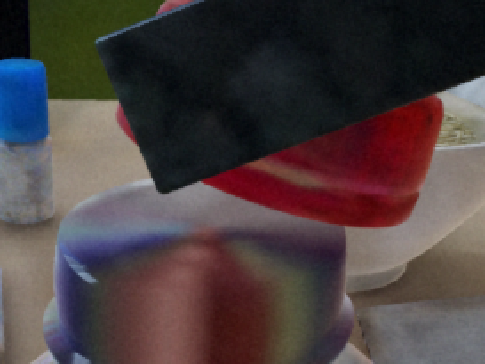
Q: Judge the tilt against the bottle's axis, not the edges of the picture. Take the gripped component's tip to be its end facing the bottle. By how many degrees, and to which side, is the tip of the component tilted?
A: 16.9° to the left
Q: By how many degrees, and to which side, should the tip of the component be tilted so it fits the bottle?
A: 16.9° to the right
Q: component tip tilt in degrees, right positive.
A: -16.9
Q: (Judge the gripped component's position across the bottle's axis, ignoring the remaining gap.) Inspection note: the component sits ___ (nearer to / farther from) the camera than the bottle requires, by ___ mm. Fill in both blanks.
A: Farther from, 7.4 mm
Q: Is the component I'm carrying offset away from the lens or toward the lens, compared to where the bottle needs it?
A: It's offset away from the lens.
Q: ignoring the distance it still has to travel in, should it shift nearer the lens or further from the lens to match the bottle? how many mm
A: nearer the lens, 7.4 mm
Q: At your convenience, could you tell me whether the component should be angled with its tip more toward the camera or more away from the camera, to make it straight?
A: Away
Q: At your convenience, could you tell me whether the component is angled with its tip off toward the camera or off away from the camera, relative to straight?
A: Toward
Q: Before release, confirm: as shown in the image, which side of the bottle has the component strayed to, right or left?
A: Right
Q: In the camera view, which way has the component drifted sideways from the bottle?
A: To the right
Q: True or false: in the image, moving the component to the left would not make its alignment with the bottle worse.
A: True
